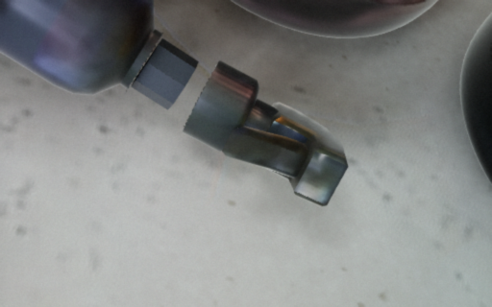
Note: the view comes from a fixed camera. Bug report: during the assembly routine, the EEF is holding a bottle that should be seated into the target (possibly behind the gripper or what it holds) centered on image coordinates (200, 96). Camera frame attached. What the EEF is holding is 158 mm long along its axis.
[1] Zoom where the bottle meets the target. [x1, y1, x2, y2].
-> [10, 0, 260, 250]
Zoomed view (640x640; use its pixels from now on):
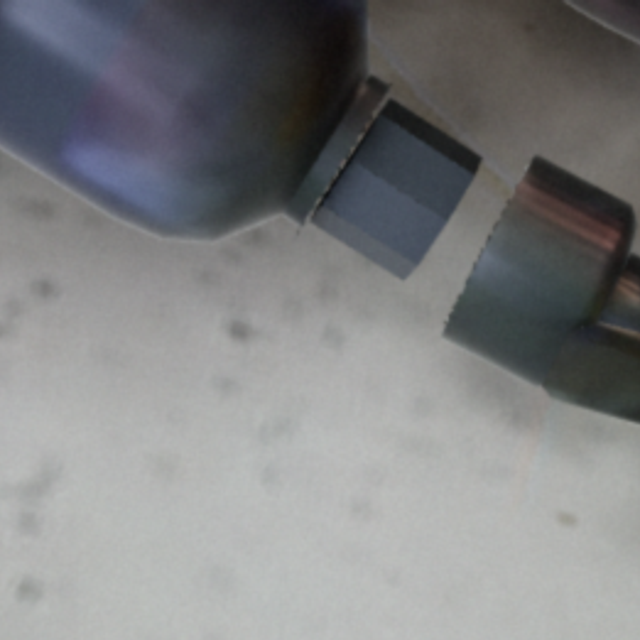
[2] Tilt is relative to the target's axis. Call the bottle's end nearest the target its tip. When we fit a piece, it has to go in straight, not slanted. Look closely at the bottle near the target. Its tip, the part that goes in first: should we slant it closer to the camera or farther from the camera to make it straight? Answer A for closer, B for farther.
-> A
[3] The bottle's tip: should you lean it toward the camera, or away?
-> toward
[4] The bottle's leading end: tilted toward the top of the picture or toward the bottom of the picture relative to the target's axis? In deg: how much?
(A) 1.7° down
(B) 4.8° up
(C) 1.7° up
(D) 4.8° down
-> D
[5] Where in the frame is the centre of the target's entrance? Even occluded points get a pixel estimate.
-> (487,245)
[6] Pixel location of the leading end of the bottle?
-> (443,219)
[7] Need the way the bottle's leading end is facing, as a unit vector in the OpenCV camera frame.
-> [0.83, 0.53, 0.17]
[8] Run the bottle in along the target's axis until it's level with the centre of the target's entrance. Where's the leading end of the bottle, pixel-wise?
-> (488,243)
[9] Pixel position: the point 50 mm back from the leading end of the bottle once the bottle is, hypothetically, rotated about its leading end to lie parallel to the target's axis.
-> (128,53)
